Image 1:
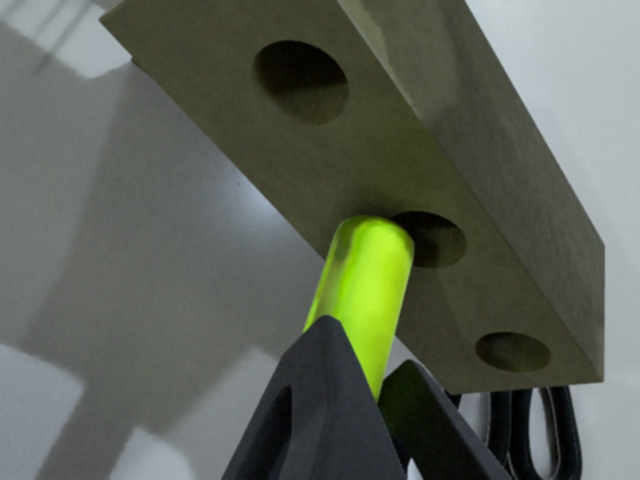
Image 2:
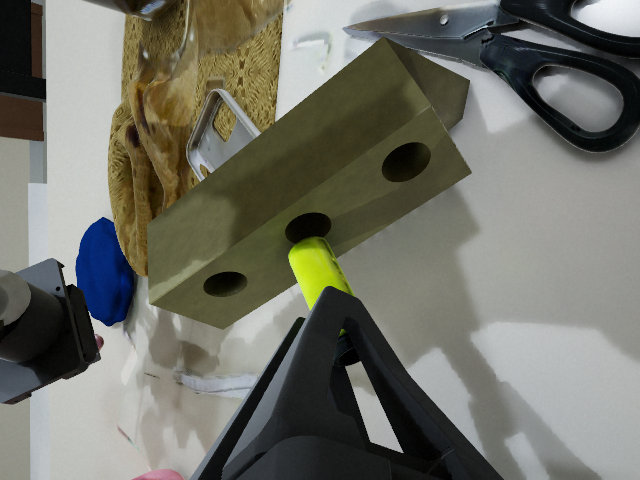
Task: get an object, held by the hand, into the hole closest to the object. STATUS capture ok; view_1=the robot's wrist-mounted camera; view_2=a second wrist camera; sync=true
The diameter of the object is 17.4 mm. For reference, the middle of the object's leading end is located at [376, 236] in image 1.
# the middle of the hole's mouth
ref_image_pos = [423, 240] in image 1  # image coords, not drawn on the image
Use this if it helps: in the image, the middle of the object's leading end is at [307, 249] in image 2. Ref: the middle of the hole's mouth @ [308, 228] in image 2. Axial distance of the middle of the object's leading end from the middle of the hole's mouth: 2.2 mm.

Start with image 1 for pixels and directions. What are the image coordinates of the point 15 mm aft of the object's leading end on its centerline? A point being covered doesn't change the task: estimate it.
[359, 296]
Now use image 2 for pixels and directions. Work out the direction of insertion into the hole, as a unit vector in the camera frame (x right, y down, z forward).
[-0.25, -0.76, 0.60]
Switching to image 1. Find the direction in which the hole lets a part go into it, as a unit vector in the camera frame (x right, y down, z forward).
[0.27, -0.75, 0.61]
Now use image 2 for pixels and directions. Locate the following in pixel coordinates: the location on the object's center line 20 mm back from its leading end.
[325, 288]
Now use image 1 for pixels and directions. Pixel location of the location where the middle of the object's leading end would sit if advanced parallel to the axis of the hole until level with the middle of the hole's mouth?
[378, 228]
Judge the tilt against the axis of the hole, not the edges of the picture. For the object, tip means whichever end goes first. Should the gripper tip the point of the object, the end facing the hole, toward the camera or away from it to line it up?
Away from it
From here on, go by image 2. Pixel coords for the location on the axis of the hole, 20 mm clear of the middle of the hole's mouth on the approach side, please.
[321, 269]
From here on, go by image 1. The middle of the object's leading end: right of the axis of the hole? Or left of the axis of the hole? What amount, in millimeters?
Left, 9.9 mm
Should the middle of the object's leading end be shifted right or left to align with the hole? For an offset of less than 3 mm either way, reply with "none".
Right
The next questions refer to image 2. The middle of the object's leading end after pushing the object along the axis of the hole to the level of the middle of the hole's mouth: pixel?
[305, 245]
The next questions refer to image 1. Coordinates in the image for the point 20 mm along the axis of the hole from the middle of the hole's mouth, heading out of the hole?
[405, 316]
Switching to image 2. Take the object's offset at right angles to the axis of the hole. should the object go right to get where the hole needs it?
yes
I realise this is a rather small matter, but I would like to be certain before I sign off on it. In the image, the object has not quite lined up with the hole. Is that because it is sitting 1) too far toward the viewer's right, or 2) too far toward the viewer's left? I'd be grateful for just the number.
2
